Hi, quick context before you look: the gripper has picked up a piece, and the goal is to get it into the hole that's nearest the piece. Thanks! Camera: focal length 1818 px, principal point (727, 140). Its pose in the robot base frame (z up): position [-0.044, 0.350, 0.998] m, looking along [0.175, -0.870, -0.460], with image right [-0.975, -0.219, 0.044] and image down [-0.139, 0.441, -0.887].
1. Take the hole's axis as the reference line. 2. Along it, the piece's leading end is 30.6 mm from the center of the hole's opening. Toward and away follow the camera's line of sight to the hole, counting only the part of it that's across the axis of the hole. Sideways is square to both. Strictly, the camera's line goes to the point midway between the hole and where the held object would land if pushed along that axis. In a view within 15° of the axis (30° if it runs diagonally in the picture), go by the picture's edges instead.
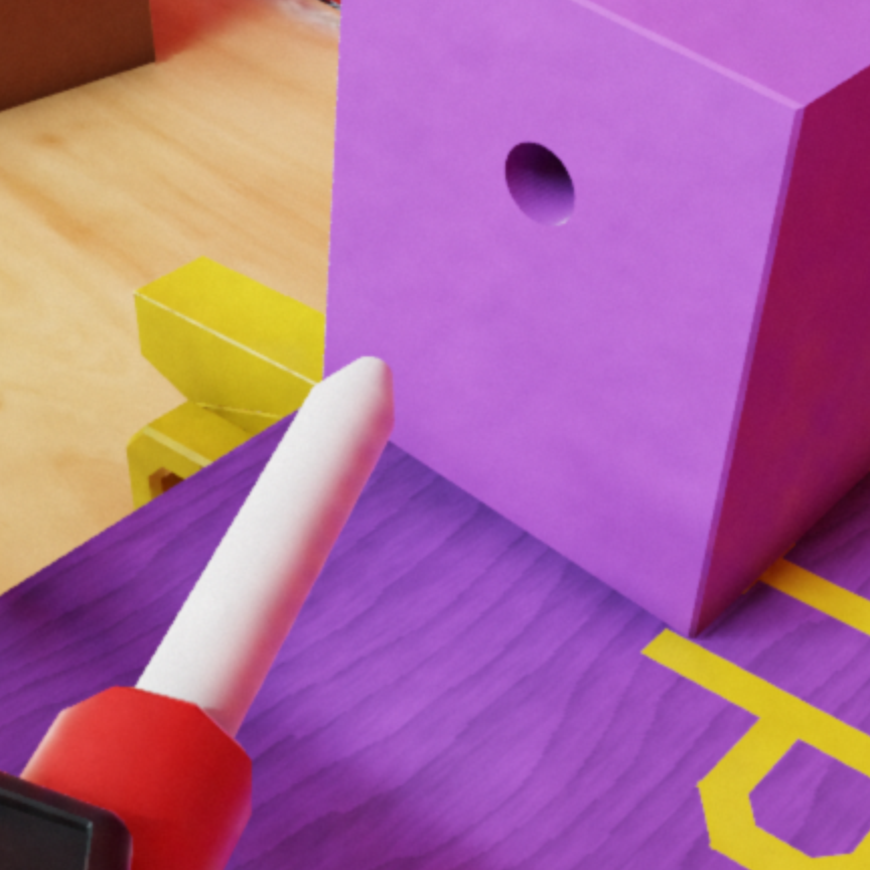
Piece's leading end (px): (374, 371)
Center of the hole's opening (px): (539, 184)
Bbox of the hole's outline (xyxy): [504, 142, 574, 226]
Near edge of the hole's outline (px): (565, 167)
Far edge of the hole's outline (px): (513, 200)
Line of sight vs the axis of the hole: 47.9 deg
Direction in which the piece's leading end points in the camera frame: [0.18, -0.51, 0.84]
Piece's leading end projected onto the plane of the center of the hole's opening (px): (585, 237)

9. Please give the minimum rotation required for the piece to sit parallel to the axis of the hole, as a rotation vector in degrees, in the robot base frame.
[4, -2, -24]

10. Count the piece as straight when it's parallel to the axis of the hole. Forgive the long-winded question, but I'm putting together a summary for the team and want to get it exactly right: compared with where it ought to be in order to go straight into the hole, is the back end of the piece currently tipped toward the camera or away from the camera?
Toward

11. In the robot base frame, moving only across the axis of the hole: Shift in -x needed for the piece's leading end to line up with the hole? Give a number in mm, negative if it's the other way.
-5.7

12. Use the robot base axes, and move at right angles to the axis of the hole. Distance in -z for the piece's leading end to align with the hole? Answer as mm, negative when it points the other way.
-4.2

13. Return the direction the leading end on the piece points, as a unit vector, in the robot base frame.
[0.04, -1.00, 0.07]

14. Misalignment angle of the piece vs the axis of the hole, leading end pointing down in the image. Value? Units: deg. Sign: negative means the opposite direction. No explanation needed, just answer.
-19.4

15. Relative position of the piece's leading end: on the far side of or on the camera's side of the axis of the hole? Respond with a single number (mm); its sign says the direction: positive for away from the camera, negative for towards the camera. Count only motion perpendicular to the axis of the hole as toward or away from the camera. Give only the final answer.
-1.8

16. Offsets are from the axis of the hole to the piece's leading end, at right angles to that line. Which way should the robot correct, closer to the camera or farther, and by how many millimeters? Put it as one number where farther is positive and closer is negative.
+1.8 mm

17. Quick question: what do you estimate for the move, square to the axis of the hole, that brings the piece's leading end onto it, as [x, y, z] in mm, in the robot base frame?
[5.7, -2.3, 4.2]
